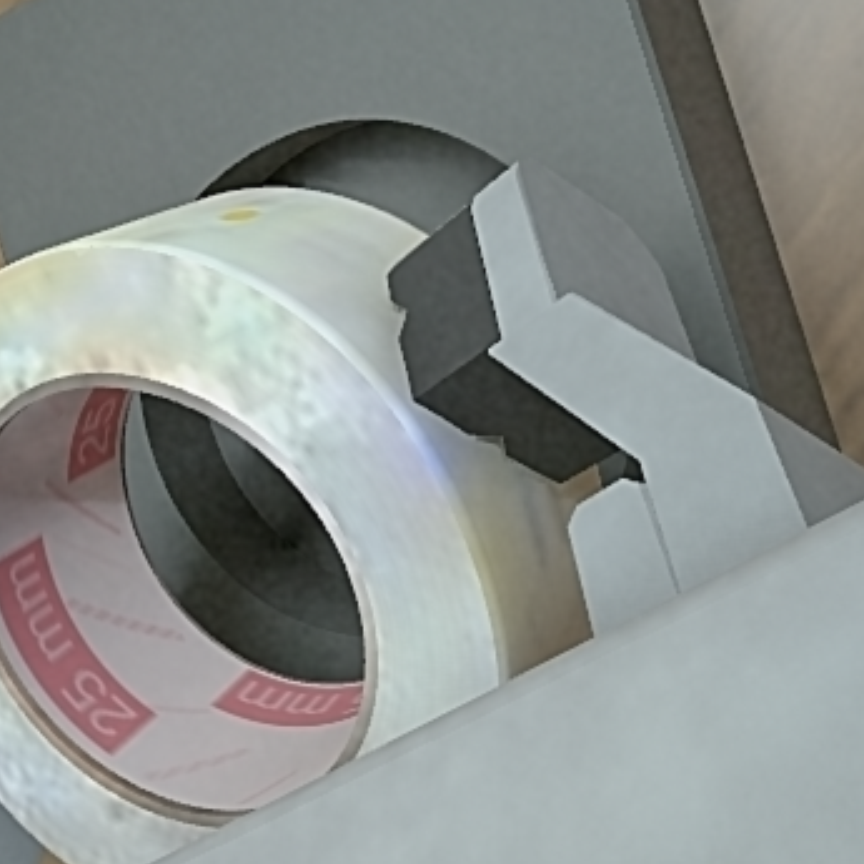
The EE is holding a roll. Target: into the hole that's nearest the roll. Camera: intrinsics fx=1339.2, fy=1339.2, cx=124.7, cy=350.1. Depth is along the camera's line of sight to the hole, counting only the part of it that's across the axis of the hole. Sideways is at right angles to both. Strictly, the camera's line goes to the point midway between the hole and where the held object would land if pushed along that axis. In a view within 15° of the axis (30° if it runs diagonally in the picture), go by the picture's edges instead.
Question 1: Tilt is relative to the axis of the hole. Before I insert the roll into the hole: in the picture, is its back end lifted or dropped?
Dropped

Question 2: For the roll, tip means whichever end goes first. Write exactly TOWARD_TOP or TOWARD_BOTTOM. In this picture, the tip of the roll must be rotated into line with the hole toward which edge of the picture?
TOWARD_BOTTOM

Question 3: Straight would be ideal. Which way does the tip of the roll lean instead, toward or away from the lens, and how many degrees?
Toward the lens, 4°

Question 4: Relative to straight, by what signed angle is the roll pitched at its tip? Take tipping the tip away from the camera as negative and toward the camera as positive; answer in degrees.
+4°

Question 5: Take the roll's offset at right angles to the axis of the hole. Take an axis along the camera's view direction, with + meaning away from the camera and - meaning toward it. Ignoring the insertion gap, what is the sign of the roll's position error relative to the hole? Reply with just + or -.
-

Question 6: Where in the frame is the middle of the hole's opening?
(354, 388)

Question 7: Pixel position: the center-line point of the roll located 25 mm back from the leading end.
(161, 591)

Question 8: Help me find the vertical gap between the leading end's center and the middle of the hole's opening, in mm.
35.6 mm

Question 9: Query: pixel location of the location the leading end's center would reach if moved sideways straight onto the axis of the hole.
(222, 451)

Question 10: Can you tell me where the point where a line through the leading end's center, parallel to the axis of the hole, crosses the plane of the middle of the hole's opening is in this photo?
(412, 425)

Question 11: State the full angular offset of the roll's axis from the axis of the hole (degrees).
6 degrees
